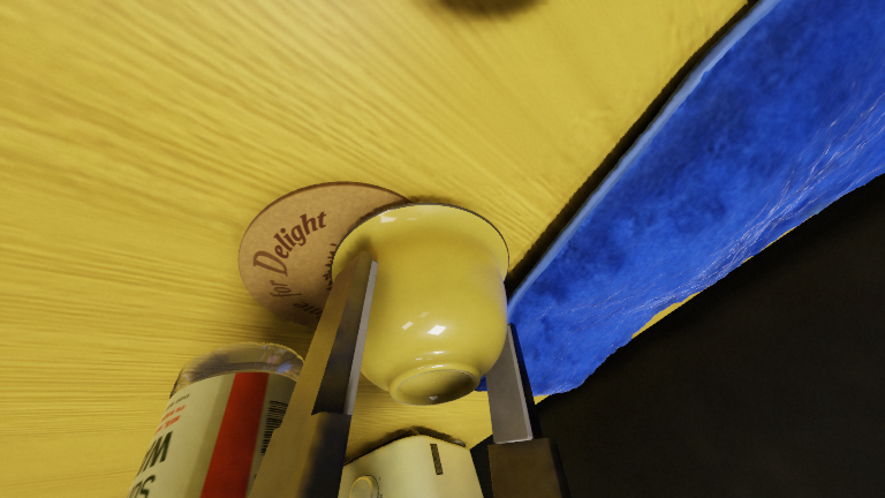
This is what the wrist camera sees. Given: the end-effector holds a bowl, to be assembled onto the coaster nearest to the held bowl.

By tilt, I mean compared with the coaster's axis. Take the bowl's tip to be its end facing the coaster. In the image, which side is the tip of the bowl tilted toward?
Right
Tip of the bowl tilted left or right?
Right
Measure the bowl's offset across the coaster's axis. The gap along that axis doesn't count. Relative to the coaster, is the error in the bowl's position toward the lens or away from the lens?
Away from the lens
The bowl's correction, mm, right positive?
-34.7 mm
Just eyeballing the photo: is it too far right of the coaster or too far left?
It's too far right.
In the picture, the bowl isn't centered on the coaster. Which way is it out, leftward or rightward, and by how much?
Rightward, 34.7 mm
